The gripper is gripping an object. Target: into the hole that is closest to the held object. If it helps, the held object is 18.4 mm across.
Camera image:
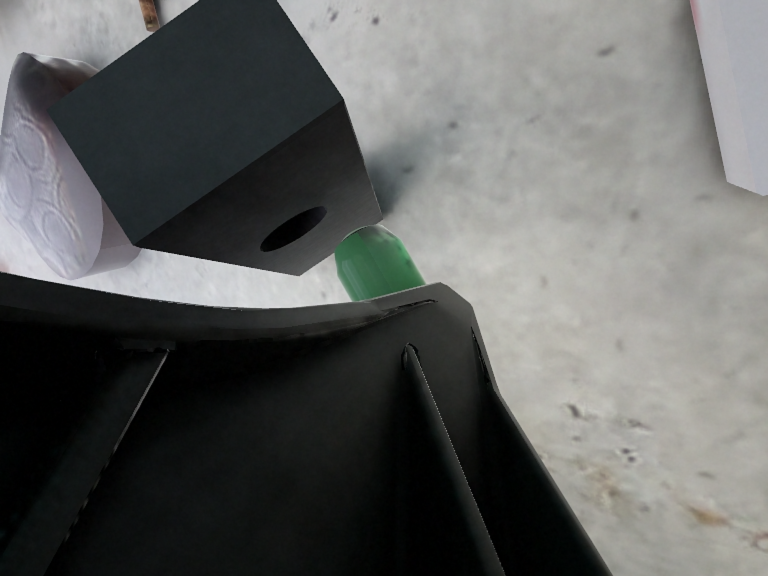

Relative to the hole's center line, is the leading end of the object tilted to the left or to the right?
Right
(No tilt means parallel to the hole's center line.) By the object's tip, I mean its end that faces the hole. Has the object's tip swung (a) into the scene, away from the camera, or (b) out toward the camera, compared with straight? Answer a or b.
a
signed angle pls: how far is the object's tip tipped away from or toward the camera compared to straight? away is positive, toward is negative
+6°
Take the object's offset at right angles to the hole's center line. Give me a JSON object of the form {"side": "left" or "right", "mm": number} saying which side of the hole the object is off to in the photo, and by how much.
{"side": "right", "mm": 12.2}
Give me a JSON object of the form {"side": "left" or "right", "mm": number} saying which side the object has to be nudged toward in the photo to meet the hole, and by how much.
{"side": "left", "mm": 12.2}
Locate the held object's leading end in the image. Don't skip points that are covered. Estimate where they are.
(354, 233)
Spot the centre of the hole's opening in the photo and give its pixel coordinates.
(294, 229)
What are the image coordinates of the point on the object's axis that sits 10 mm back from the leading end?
(374, 267)
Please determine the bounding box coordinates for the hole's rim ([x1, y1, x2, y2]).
[259, 206, 327, 251]
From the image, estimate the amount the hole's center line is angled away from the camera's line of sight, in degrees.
75
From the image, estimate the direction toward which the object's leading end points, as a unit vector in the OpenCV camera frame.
[-0.49, -0.86, 0.16]
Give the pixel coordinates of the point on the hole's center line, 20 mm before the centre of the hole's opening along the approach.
(337, 294)
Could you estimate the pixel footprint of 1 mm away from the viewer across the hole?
1.1
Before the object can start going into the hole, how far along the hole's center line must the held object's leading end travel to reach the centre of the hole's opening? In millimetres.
9.5 mm
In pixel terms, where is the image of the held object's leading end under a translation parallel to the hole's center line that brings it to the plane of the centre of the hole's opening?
(334, 202)
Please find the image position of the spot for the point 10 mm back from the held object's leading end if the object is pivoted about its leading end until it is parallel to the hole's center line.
(376, 266)
